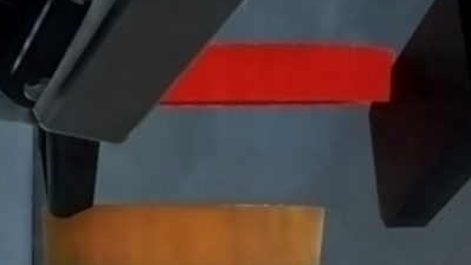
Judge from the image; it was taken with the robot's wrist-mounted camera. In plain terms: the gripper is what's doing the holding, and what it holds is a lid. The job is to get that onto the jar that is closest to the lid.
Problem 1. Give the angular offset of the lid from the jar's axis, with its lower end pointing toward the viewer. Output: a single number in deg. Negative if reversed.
-5
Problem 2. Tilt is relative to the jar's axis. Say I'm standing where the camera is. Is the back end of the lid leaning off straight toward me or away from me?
Toward
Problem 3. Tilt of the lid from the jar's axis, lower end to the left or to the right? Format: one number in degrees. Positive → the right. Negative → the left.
0
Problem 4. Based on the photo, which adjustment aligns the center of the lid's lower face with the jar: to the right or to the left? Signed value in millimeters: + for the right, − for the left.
-7.4
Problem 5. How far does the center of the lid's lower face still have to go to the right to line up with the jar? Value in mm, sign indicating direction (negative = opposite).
-7.4
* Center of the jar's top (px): [180, 207]
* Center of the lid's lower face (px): [229, 103]
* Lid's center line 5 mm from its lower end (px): [229, 71]
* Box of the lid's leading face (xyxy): [72, 100, 392, 106]
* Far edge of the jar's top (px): [183, 209]
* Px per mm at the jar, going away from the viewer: 0.2
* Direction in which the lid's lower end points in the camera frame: [0.00, 0.99, 0.14]
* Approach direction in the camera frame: [-0.01, 1.00, 0.05]
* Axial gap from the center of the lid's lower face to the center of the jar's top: 16.6 mm
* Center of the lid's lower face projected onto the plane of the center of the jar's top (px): [227, 207]
